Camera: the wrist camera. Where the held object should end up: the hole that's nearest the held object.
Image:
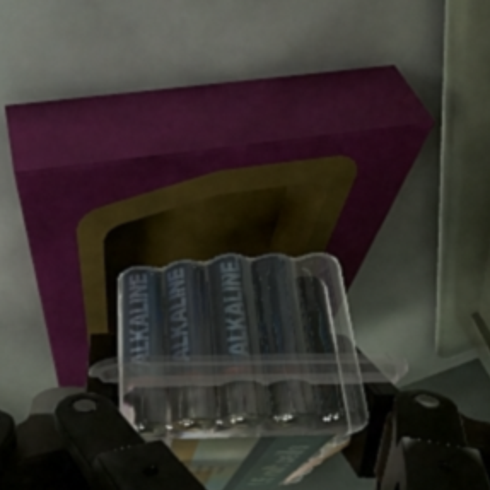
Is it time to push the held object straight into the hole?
Not yet. Tilt the held object's back end 12° right and 4° closer to the camera, pivoting on its leading end. Then push it straight in.
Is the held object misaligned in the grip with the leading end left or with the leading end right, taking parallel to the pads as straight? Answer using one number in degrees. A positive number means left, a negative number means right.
0
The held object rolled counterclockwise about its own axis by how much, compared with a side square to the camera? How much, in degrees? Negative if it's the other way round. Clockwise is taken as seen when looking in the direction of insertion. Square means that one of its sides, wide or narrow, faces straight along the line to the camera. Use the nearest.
-9
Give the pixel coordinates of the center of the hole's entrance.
[204, 283]
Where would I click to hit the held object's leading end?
[214, 314]
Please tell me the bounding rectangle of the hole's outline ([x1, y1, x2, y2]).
[104, 185, 323, 357]
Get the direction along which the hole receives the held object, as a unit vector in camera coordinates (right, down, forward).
[-0.21, -0.83, 0.51]
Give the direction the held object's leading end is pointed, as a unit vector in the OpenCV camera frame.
[-0.03, -0.91, 0.41]
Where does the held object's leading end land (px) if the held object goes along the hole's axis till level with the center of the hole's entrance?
[203, 281]
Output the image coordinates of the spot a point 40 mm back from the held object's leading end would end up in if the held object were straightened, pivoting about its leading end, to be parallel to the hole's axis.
[256, 441]
